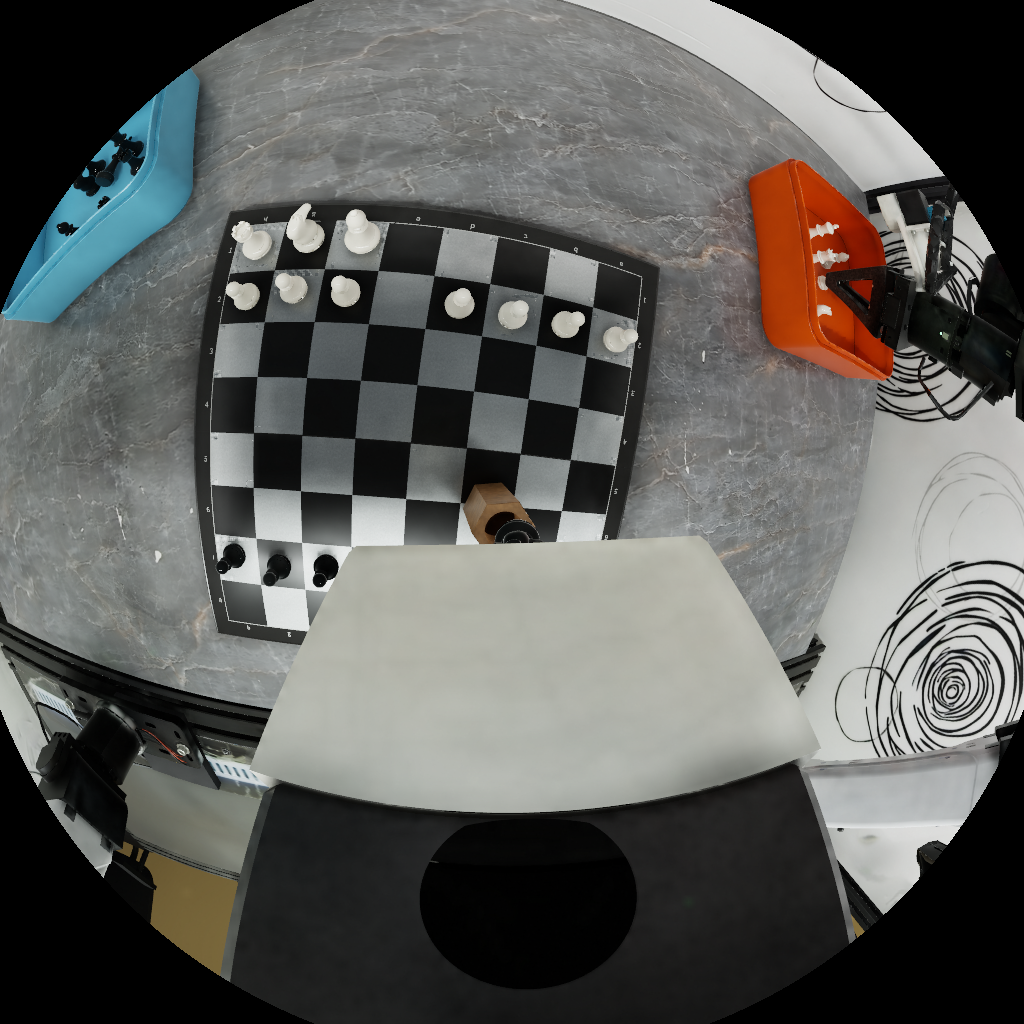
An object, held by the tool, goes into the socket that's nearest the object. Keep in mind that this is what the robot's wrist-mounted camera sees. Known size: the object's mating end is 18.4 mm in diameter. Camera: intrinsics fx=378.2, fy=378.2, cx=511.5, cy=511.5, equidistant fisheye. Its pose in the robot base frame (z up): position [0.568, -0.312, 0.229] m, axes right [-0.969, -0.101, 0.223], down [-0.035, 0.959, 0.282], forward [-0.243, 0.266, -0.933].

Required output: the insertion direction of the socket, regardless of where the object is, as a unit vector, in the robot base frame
[0.00, 0.00, -1.00]

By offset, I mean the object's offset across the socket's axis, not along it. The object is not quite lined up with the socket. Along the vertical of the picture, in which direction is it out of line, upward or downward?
Upward

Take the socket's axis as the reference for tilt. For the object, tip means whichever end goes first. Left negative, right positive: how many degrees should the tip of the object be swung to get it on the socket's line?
-12°

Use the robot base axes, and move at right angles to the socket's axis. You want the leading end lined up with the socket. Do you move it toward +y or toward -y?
+y

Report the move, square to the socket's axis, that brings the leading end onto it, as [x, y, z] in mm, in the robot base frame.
[-0.5, 5.6, 0.0]

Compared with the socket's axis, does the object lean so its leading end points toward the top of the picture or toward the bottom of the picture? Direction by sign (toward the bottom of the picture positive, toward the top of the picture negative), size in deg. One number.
-5

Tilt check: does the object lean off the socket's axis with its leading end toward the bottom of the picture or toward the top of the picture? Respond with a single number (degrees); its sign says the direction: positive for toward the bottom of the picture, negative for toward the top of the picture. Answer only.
-5

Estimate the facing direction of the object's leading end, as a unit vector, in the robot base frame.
[-0.20, -0.11, -0.97]

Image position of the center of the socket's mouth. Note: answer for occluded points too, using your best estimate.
(504, 530)

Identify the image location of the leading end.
(517, 538)

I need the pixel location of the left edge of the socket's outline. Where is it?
(484, 531)

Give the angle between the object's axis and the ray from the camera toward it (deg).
26

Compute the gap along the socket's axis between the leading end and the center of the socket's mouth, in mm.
26

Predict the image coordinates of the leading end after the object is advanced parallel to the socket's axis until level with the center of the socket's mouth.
(504, 519)

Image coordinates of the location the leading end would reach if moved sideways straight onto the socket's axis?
(516, 550)

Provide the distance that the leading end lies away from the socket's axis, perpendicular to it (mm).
6
